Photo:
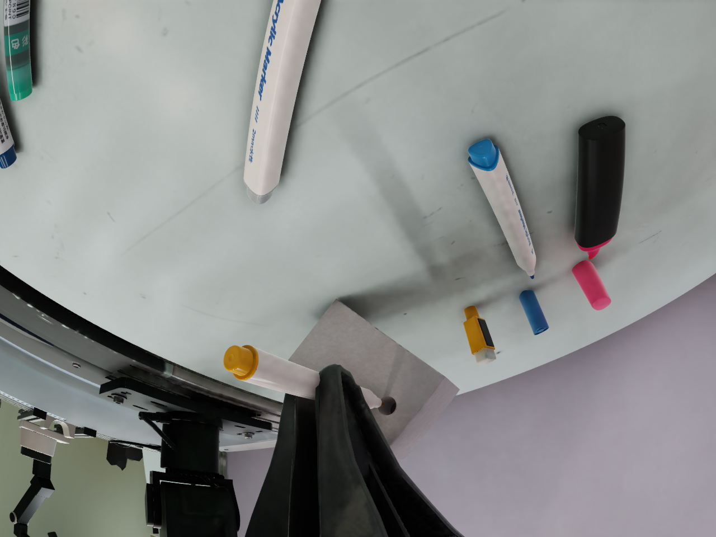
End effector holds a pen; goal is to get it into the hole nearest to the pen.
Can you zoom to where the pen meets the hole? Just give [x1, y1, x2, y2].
[340, 340, 440, 440]
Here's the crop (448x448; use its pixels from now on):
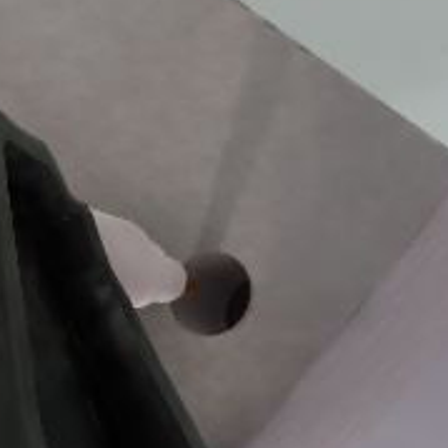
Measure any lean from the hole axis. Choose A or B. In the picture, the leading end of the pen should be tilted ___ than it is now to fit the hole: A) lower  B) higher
A
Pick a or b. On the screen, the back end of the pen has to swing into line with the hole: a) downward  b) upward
b
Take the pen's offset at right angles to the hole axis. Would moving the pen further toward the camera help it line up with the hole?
Yes
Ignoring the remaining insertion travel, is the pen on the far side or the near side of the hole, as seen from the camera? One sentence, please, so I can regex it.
It is on the far side.
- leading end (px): (188,285)
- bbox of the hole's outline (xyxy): [169, 250, 250, 336]
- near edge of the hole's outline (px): (247,307)
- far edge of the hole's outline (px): (172,279)
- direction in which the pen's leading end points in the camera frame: [0.47, 0.45, 0.76]
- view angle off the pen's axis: 25 deg
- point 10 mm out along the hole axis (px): (167,278)
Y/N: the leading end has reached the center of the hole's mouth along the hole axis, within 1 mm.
yes
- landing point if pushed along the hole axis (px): (191,286)
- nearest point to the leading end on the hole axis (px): (207,292)
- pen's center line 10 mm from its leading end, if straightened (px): (145,269)
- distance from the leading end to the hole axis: 2.3 mm
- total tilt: 3 deg
